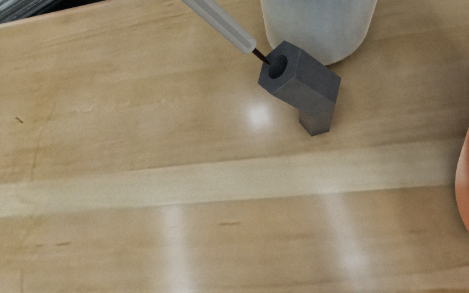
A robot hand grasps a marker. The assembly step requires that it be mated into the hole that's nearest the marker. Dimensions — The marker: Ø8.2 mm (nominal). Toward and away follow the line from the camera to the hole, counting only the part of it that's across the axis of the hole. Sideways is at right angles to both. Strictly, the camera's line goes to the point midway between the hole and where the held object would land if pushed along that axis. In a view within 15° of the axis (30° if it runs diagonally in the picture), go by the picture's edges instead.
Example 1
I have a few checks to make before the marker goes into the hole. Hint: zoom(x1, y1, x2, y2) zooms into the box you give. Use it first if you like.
zoom(220, 20, 320, 120)
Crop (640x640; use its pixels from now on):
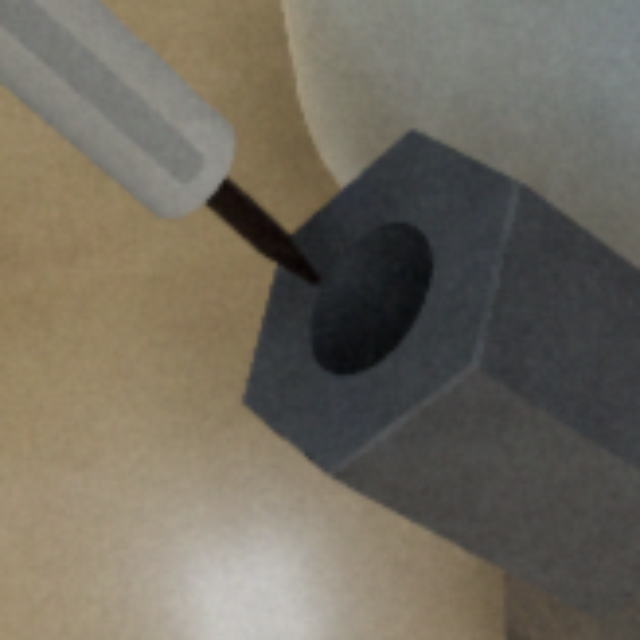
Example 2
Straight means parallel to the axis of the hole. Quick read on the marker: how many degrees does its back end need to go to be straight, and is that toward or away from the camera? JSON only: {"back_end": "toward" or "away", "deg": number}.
{"back_end": "away", "deg": 5.1}
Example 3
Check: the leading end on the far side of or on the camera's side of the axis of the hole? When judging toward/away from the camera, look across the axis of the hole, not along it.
far side
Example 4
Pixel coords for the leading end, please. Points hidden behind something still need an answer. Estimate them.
[316, 280]
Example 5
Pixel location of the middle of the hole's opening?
[369, 298]
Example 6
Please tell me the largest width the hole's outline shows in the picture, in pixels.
171
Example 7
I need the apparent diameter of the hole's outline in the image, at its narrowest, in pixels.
99
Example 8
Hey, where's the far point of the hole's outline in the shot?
[328, 273]
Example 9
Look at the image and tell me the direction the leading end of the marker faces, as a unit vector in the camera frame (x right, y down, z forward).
[0.65, 0.31, 0.69]
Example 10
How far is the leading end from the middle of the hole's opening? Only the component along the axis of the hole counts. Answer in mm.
2.5 mm
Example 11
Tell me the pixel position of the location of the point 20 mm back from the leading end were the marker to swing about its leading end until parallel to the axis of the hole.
[124, 160]
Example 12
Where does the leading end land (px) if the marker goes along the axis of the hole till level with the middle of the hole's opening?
[337, 294]
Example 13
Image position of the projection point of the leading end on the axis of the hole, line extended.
[347, 285]
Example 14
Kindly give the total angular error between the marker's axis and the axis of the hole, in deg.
8.8
